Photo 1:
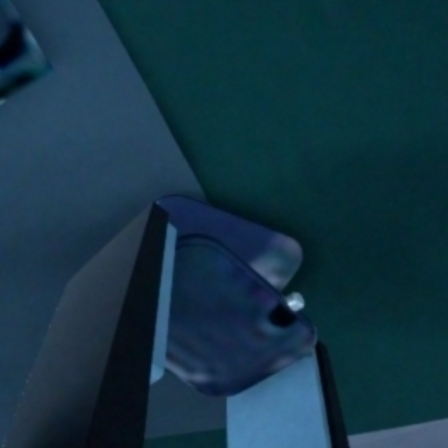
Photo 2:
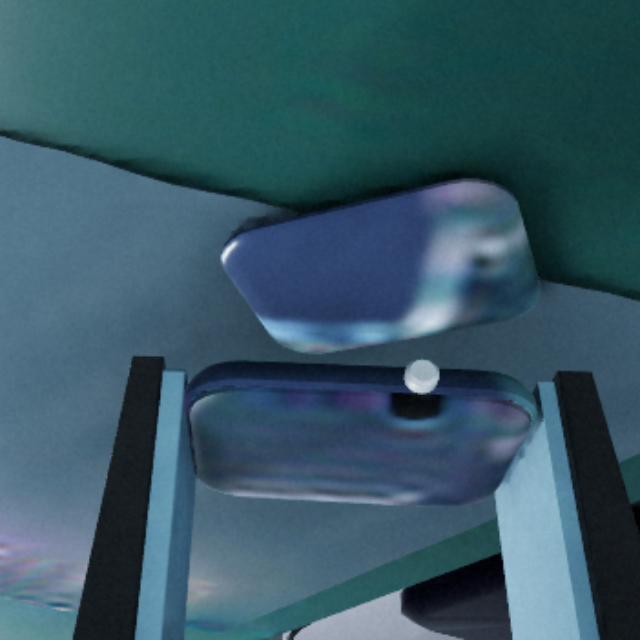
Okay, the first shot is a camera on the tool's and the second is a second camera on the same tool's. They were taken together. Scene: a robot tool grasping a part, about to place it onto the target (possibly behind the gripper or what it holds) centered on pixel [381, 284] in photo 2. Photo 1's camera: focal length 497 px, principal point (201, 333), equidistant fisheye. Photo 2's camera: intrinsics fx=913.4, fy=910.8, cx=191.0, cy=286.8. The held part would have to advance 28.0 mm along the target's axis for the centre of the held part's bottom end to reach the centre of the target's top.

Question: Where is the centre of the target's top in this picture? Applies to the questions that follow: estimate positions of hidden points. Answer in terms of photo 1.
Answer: (210, 270)

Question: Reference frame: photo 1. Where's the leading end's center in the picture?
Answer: (214, 313)

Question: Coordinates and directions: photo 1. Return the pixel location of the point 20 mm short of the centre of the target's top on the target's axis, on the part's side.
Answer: (210, 319)

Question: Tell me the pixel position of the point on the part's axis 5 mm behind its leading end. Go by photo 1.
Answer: (214, 329)

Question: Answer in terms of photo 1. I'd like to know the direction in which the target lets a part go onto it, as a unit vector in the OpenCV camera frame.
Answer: [0.01, -0.72, 0.69]

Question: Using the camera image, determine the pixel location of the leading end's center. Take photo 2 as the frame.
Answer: (350, 415)

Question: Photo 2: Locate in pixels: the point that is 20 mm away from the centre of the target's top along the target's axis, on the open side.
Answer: (388, 391)

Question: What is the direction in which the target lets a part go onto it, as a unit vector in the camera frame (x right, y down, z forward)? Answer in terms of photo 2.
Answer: [0.07, -0.81, 0.58]

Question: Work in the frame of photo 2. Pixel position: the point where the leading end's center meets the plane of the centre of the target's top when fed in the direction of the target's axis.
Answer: (345, 256)

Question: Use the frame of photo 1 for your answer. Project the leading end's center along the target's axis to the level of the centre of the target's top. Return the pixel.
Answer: (213, 242)

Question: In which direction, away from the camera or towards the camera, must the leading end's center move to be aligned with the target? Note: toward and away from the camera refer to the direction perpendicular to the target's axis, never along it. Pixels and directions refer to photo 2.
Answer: Away

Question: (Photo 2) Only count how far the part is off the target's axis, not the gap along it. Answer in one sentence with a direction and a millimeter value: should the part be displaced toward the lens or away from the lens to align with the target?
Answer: It should be displaced 8 mm away from the lens.

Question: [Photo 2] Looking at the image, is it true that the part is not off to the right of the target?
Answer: Yes

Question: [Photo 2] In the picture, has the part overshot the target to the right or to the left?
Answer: It has overshot to the left.

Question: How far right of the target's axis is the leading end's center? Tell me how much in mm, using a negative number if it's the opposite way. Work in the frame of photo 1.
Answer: 1

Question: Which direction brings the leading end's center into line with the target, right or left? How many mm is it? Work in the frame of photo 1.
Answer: Left, 1 mm
